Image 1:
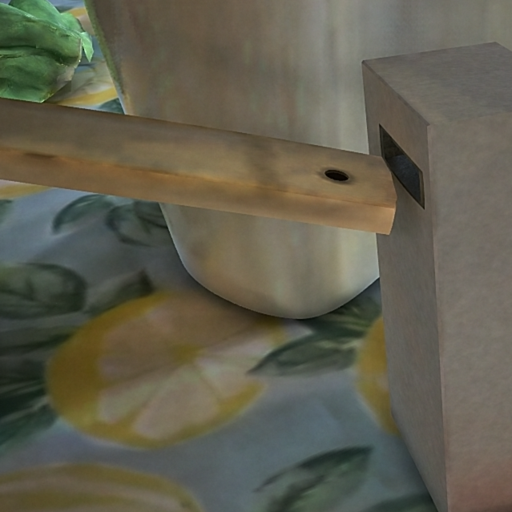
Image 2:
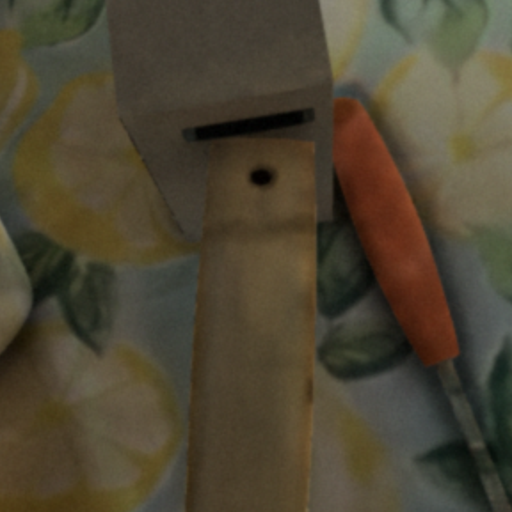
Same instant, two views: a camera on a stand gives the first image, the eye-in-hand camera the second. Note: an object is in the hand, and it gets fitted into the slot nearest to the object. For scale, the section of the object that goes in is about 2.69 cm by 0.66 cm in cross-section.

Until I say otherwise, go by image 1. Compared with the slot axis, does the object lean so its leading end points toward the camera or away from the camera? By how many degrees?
1 degree toward

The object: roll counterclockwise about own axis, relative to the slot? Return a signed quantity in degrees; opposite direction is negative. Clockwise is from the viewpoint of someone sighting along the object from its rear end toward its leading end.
-5
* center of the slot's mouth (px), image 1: (400,165)
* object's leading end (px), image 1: (392,195)
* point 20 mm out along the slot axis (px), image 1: (308,181)
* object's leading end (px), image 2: (261,144)
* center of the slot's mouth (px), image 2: (248,126)
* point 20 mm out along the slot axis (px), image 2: (259,200)
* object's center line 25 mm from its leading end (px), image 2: (258,224)
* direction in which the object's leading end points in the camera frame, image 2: [0.03, -0.86, 0.51]
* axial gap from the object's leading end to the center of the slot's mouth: 2.8 mm
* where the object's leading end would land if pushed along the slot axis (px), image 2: (259,133)
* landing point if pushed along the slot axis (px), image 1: (405,193)
